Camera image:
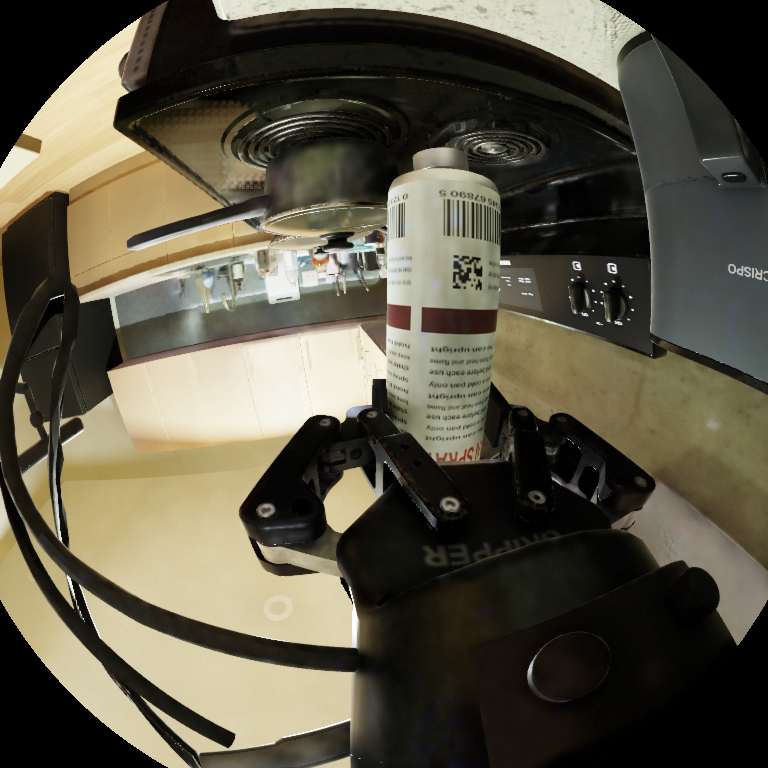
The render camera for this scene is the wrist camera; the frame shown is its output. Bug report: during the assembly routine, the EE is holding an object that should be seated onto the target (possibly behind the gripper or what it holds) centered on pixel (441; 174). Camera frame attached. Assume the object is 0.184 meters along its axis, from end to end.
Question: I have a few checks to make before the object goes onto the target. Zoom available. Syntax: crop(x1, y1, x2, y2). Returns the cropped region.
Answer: crop(320, 120, 570, 370)
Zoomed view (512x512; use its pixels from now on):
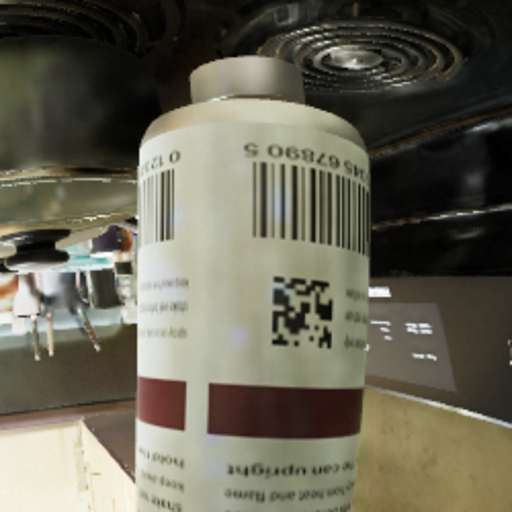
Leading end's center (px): (253, 135)
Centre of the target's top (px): (249, 112)
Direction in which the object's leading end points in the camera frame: [0.01, -0.95, -0.32]
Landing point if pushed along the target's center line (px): (251, 114)

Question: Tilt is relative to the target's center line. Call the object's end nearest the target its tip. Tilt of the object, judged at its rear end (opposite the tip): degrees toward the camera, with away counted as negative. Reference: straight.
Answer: 3°

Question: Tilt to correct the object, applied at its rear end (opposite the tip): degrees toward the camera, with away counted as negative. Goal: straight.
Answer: -3°

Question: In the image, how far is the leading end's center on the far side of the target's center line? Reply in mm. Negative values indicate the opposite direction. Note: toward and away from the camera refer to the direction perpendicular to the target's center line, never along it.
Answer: 1.8

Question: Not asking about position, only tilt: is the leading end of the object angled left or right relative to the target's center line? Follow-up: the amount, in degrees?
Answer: 4 deg right

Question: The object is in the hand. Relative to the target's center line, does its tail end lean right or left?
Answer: Left
